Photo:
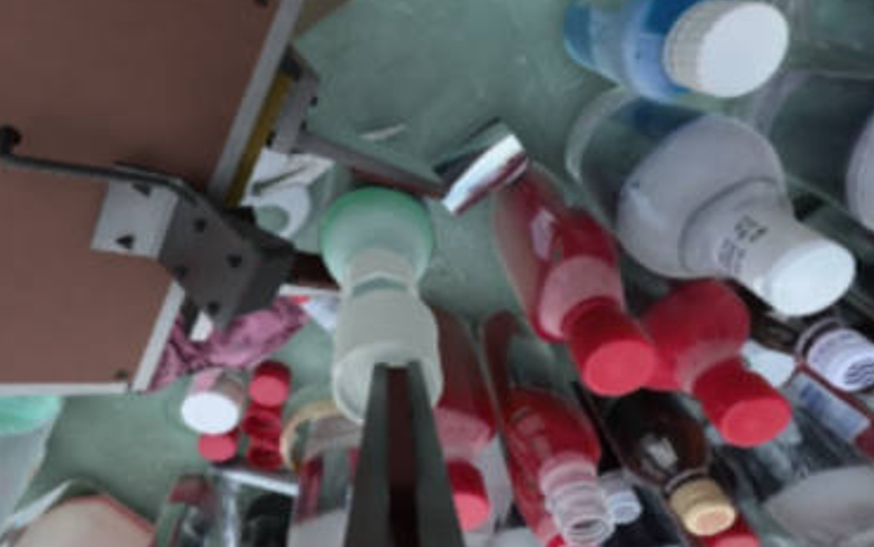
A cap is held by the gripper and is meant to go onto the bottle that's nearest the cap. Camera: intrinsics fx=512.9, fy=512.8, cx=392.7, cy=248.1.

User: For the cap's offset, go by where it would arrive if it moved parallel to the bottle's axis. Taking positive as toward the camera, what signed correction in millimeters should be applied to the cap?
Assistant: +2.9 mm
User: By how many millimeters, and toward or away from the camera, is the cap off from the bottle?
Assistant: 2.9 mm away from the camera.
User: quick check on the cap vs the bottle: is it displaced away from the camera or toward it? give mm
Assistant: away from the camera, 2.9 mm
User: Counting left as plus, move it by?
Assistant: 1.3 mm
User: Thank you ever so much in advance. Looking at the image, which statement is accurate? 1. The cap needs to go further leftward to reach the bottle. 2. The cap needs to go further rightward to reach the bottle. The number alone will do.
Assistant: 1
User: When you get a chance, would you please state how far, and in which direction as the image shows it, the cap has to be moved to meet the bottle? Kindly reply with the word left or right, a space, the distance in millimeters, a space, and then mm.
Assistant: left 1.3 mm
